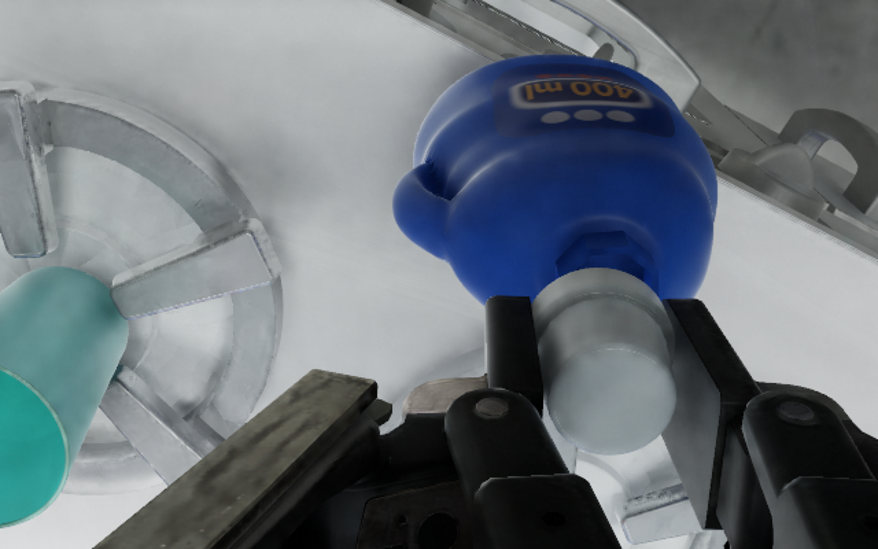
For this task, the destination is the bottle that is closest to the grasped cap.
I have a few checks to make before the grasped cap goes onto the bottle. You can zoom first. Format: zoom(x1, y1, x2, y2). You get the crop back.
zoom(420, 150, 720, 450)
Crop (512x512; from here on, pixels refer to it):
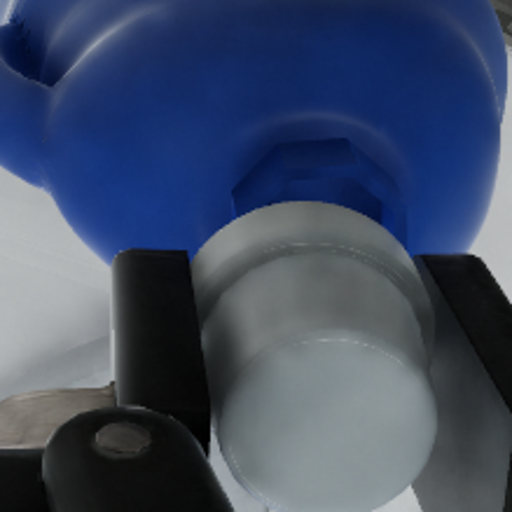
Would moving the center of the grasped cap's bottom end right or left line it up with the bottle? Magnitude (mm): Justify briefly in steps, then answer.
Leading end at (297, 315), bottle at (323, 244)
Gap along the axis ≈ 18.5 mm
Pushed straight on, it lands at (275, 240)
Its miss has a component of 44.4 px left
Scale that way ≈ 9.19 px/mm
Offset = 44.4 / 9.19 = 4.8 mm
Answer: right, 4.8 mm
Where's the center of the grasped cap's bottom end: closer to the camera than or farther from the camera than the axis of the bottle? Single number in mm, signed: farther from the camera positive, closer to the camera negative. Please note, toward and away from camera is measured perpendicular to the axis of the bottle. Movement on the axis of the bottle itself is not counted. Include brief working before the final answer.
Leading end at (297, 315), bottle at (323, 244)
Gap along the axis ≈ 18.5 mm
Pushed straight on, it lands at (275, 240)
Its miss has a component of 18.6 px closer to the camera
Scale that way ≈ 8.25 px/mm
Offset = 18.6 / 8.25 = 2.3 mm
Answer: -2.3
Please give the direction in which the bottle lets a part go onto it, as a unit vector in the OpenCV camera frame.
[0.01, -0.39, 0.92]
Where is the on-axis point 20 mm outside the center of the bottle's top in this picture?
(353, 326)
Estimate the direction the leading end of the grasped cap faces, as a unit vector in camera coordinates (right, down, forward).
[0.04, -0.37, 0.93]
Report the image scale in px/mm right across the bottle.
9.2
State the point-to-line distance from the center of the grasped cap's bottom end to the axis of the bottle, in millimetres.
5.3 mm
